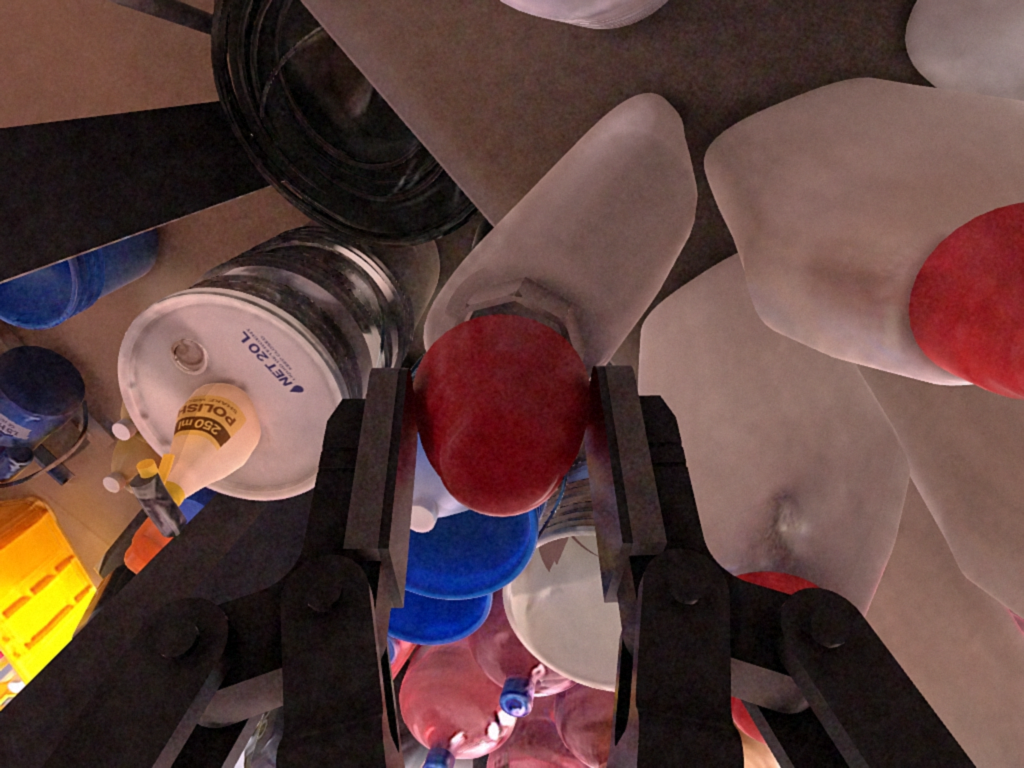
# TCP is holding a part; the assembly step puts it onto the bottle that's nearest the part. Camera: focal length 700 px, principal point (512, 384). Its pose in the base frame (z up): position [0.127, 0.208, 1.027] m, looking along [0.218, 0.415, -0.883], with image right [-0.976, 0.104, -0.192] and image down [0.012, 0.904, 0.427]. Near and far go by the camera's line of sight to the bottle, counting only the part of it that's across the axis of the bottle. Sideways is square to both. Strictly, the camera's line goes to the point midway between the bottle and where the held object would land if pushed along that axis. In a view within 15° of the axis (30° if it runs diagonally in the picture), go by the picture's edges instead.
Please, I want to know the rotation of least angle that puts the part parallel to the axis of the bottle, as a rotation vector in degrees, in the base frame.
[-4, 12, 0]
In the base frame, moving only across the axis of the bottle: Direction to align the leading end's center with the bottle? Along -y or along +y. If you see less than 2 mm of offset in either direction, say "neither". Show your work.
Move right ≈ -2.0 mm, along [-0.87, 0.49, 0.00]
Move farther from the camera ≈ -4.4 mm, along [0.49, 0.87, 0.00]
y: -2.0 × 0.49 + -4.4 × 0.87 = -4.8 mm
Answer: -y
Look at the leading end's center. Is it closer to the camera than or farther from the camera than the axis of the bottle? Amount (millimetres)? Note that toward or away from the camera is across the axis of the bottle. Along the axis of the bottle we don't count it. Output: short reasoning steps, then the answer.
Leading end at (501, 399), bottle at (509, 360)
Gap along the axis ≈ 8.2 mm
Pushed straight on, it lands at (509, 381)
Its miss has a component of 19.1 px farther from the camera
Scale that way ≈ 4.34 px/mm
Offset = 19.1 / 4.34 = 4.4 mm
Answer: farther, 4.4 mm
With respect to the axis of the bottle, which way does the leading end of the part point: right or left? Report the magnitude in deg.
left, 9 degrees
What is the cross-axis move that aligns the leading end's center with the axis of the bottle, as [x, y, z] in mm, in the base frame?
[-0.4, -4.8, 0.0]
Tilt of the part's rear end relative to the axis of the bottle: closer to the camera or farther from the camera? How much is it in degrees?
closer, 9 degrees
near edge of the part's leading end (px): (537, 319)
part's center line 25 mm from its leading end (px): (501, 457)
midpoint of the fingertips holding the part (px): (501, 421)
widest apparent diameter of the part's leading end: 178 px
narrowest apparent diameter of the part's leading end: 164 px
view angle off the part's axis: 22 degrees
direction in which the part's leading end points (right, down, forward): [-0.01, -0.36, 0.93]
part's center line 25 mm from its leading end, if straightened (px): (470, 467)
